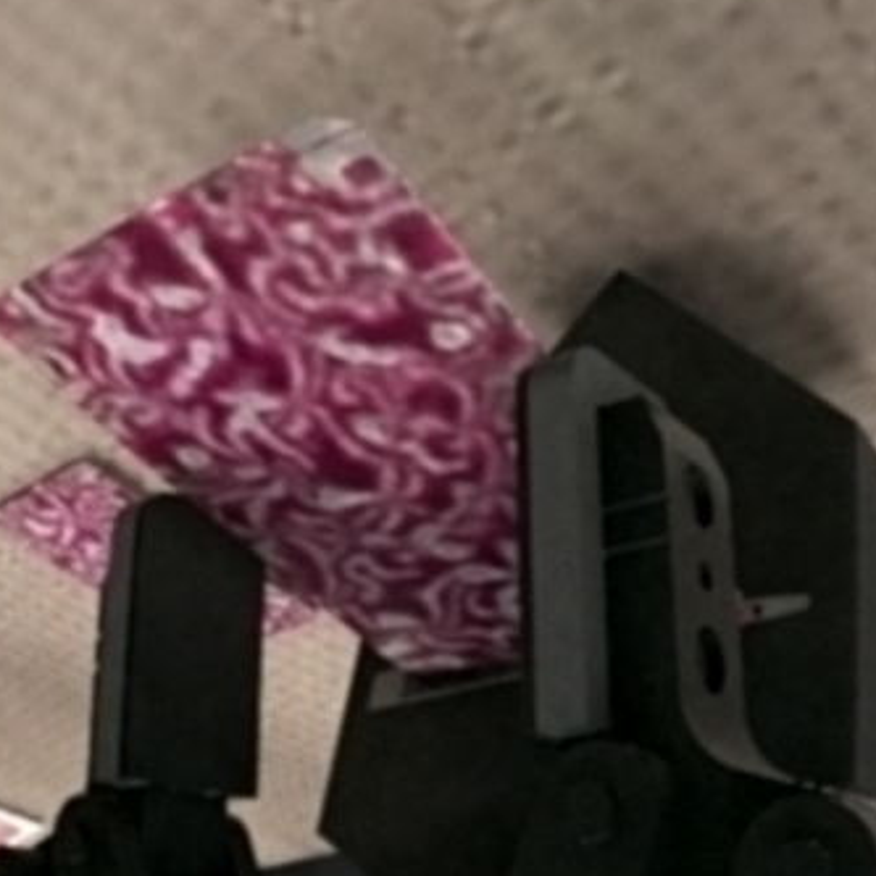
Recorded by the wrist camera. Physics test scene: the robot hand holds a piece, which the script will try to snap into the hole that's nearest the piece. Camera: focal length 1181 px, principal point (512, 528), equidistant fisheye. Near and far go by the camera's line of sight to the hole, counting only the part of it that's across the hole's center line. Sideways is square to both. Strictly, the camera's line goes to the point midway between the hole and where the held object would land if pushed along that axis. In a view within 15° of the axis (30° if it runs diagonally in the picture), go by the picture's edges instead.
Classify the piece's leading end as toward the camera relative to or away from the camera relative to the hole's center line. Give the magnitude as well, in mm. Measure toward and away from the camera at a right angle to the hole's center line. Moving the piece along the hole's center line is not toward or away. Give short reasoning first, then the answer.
Leading end at (571, 650), hole at (565, 643)
Gap along the axis ≈ 1.8 mm
Pushed straight in, it lands at (578, 655)
Its miss has a component of 17.9 px toward the camera
Scale that way ≈ 4.89 px/mm
Offset = 17.9 / 4.89 = 3.7 mm
Final answer: 3.7 mm toward

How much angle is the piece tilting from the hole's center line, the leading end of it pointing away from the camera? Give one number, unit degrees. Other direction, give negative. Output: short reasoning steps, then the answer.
If it were straight, the piece would be seen about 45° from end-on
It's seen about 44° from end-on
Its rear end leans 45 - 44 = 1° toward the camera, so its leading end points away from the camera
Final answer: 1

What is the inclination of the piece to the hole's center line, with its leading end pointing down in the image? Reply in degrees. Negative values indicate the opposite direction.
5

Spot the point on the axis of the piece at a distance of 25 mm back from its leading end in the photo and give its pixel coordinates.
(472, 556)

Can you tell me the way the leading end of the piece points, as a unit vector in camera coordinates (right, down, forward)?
[0.54, 0.55, 0.64]

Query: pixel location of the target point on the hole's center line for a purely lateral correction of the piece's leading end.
(558, 638)

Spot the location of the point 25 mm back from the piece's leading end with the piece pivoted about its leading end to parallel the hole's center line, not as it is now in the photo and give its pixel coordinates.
(460, 567)

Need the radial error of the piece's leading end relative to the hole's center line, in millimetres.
3.7
